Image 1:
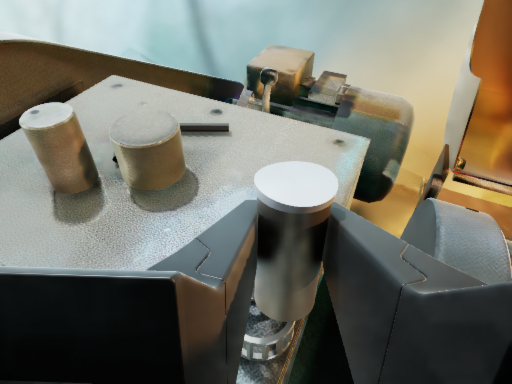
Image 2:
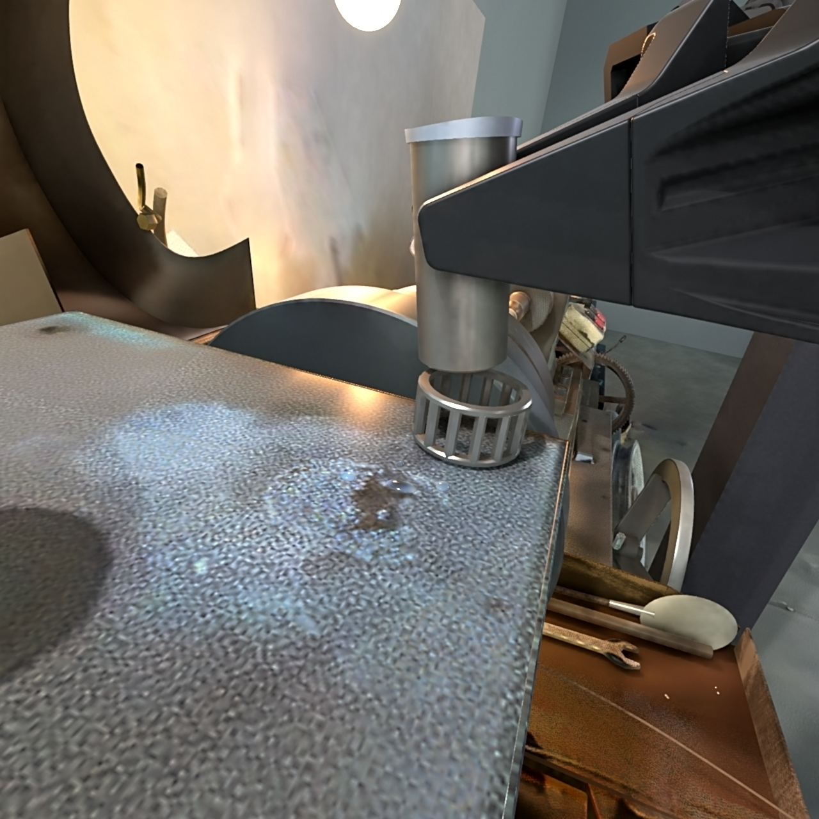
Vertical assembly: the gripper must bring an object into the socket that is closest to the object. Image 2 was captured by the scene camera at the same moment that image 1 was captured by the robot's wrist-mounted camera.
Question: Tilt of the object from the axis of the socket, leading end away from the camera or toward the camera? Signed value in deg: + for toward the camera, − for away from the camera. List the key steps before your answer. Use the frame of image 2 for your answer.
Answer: If it were straight, the object would be seen about 71° from end-on
It's seen about 69° from end-on
Its upper end leans 71 - 69 = 2° toward the camera, so its leading end points away from the camera
Final answer: -2
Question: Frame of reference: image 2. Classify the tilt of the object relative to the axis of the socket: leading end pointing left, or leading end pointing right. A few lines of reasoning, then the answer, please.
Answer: Leading end at (462, 357)
30 mm back along its center line: (462, 214)
If it were straight, that would be at (486, 215)
The difference has a component of 23.7 px left
At about 5.04 px/mm, that's 23.7 / 5.04 = 4.7 mm
Its upper end leans asin(4.7 / 30) = 9° that way, so its leading end points right
Final answer: right
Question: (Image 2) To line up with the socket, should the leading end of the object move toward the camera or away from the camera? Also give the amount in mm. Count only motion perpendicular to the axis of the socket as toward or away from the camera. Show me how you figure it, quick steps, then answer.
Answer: Image 2: leading end at (462, 357), socket at (475, 385)
Image 1: leading end at (284, 297), socket at (259, 307)
Let g be the gap along the axis, d the offset away from image 2's camera, and s the offset to the right in image 2
s ≈ -3.9 mm
In image 2 it looks 5.8 mm out along the axis: 0.93 g + 0.38 d + 0.01 s = 5.8
In image 1 it looks 7.9 mm across the axis (right is positive): 0.98 d - 0.18 s = 7.9
Solving: g = 3.3 mm, d = 7.3 mm
Final answer: toward, 7.3 mm
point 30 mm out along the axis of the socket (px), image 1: (262, 252)
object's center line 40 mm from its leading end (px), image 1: (294, 198)
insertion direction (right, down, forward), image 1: [-0.02, 0.73, 0.69]
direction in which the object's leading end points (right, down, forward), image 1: [-0.02, 0.83, 0.56]
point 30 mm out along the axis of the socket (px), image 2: (503, 239)
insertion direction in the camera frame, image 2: [-0.11, 0.89, 0.44]
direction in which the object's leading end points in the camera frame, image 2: [0.05, 0.89, 0.45]
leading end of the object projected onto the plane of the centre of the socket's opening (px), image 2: (460, 370)
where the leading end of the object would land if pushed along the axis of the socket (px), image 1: (283, 302)
